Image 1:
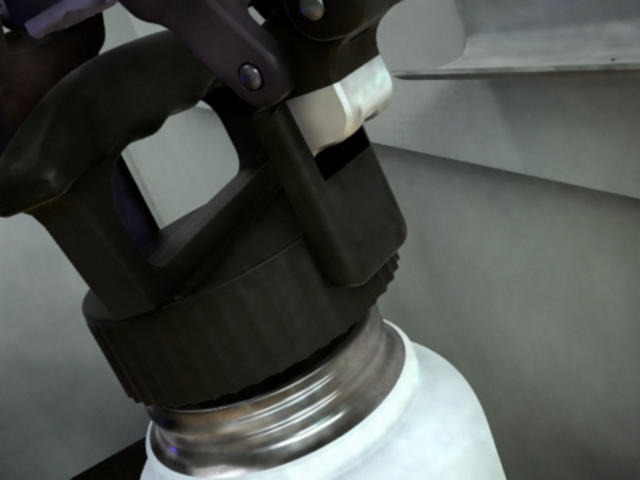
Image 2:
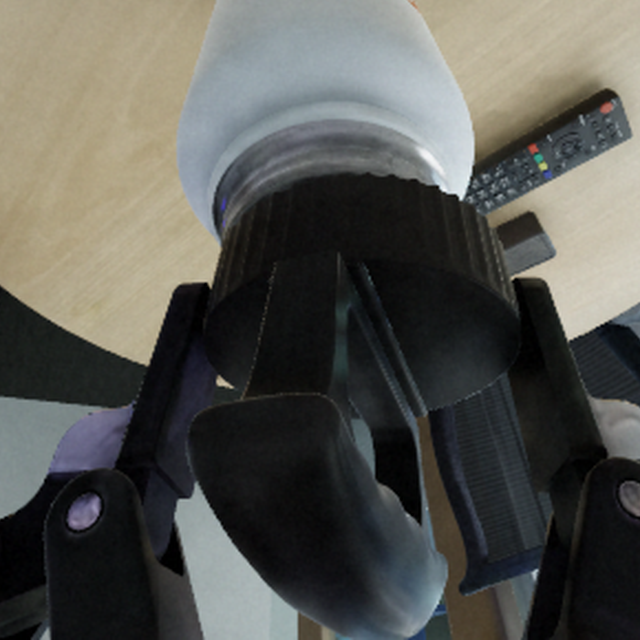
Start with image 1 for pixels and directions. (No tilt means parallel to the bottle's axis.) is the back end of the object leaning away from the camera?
yes
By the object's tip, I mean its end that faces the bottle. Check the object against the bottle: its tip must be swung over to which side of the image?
Left
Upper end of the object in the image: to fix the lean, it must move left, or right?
right
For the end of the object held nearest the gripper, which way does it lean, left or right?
left
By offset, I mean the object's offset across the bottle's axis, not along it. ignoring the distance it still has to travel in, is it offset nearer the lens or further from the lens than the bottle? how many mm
nearer the lens, 4 mm
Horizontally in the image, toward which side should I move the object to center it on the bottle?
The left.
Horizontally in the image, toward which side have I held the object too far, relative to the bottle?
The right.
